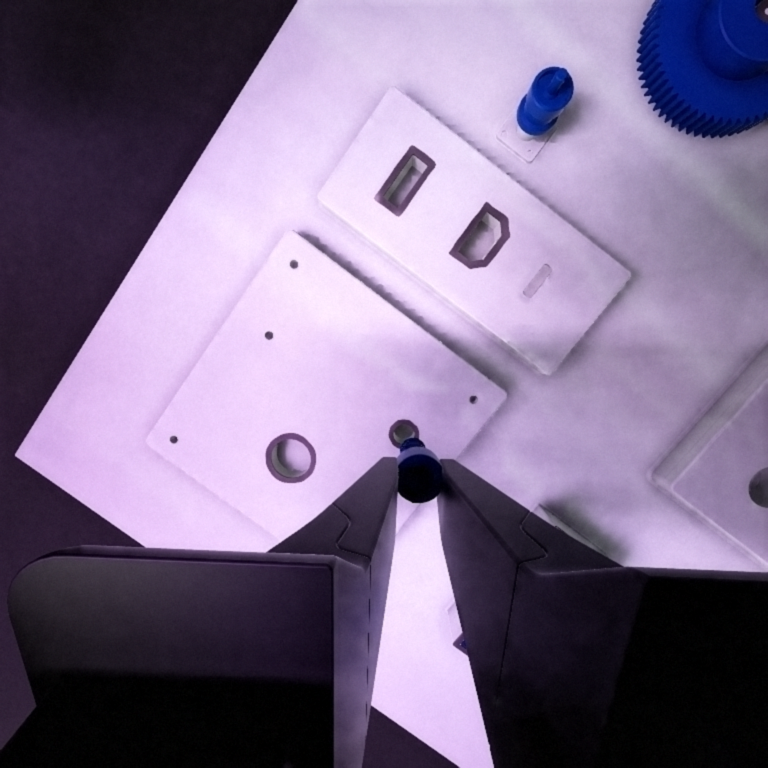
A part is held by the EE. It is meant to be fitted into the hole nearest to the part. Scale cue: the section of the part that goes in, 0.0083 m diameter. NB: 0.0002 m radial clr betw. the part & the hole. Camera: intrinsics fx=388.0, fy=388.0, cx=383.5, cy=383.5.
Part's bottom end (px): (412, 449)
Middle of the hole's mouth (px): (404, 434)
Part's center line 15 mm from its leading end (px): (415, 463)
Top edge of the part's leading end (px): (412, 437)
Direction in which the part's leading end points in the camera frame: [0.01, -0.10, 1.00]
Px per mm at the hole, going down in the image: 2.3

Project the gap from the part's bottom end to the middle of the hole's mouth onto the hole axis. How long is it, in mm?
Can't tell exactly from nearly end-on: probably 30 to 47 mm. A look from the side would help.
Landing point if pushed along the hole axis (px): (409, 425)

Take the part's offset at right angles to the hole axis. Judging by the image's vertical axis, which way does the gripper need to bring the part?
Down

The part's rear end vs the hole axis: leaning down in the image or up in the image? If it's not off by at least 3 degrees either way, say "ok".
ok

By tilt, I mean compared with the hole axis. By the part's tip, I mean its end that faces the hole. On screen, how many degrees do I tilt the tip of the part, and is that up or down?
2°, up
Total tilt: 2 degrees
